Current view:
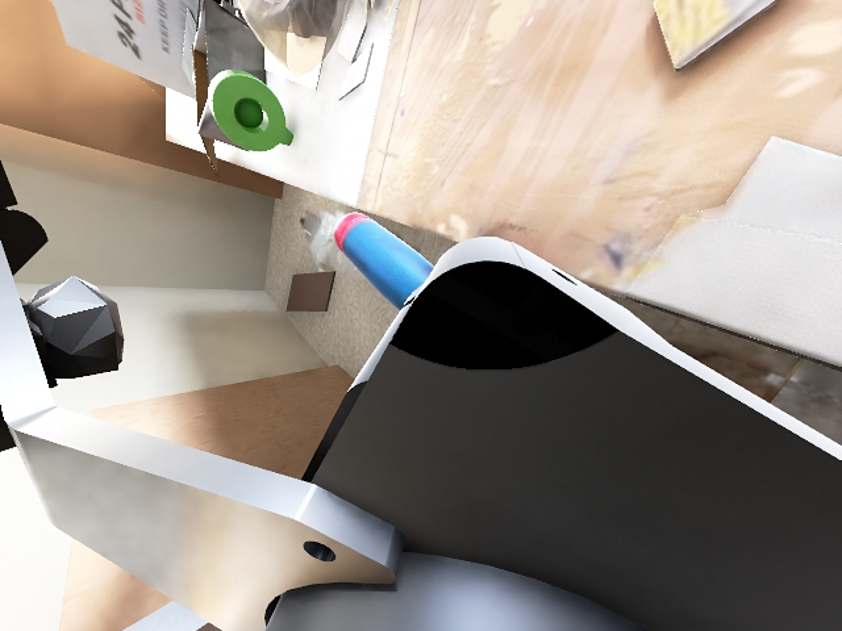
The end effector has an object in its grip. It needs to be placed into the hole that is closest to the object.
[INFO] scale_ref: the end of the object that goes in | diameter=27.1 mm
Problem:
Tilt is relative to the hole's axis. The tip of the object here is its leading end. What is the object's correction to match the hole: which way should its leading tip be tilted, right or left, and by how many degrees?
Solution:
Right, 7.7 degrees

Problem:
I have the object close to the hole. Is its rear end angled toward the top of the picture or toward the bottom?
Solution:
Bottom

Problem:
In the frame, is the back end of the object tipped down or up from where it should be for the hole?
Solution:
down

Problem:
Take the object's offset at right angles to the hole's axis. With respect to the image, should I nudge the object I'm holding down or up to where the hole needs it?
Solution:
down

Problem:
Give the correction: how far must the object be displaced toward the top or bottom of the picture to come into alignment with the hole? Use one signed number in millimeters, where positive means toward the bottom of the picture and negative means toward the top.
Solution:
+2.6 mm

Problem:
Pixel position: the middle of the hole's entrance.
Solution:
(251, 116)

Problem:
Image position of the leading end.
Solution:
(348, 228)

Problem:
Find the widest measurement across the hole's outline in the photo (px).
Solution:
40

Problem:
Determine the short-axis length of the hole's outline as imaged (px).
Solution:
30

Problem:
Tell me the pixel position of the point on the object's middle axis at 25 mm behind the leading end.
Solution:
(373, 250)

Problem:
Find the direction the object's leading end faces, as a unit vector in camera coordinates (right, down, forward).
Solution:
[-0.67, -0.63, 0.39]

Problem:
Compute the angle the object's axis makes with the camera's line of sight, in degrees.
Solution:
44.4

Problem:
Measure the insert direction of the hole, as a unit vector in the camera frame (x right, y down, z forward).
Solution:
[-0.57, -0.65, 0.50]

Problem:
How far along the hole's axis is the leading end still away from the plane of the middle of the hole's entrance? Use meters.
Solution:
Can't tell exactly at this size: probably 0.2270 to 0.2690 m. A closer look would help.

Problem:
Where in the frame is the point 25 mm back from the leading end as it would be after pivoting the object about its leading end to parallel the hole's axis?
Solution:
(368, 250)

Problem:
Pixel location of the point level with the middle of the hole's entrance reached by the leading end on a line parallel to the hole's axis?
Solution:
(247, 114)

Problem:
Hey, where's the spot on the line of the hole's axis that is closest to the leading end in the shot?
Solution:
(354, 230)
